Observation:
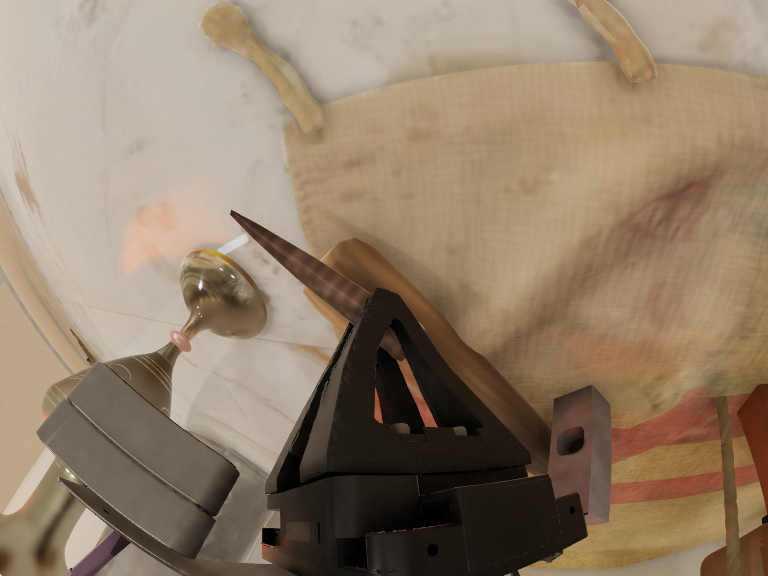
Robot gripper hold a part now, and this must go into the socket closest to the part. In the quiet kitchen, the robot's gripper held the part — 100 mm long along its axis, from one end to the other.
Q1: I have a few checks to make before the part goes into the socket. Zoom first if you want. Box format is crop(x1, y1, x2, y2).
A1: crop(260, 140, 690, 570)
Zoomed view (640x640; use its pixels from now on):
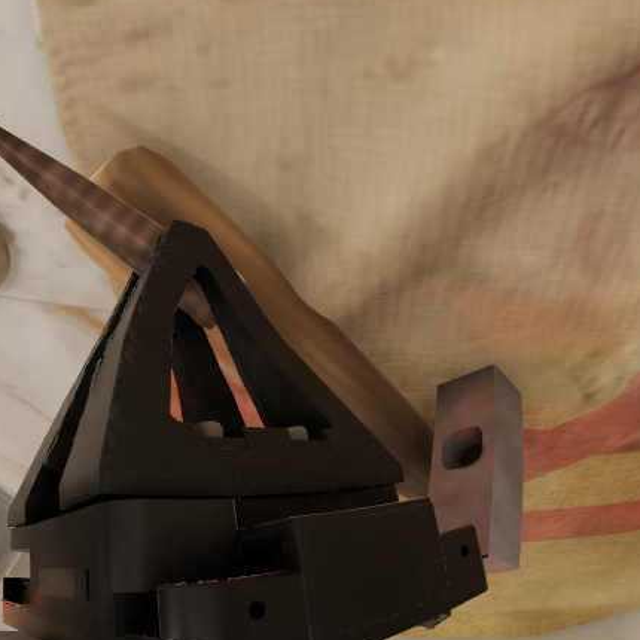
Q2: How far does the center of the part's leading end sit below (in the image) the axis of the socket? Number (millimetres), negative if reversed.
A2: 10.7
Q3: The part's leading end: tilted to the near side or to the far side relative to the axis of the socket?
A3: near side
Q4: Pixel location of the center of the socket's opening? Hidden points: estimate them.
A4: [461, 448]
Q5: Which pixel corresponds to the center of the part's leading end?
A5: [226, 305]
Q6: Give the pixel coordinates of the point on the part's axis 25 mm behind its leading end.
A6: [155, 254]
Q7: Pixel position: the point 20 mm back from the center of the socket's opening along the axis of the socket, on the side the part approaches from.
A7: [437, 428]
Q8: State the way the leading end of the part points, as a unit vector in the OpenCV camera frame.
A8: [0.81, 0.58, 0.02]
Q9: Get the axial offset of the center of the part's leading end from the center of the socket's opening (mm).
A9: 118.8 mm
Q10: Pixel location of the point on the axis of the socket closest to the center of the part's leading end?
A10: [249, 275]
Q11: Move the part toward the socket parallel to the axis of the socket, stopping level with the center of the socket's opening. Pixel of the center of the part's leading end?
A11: [445, 469]
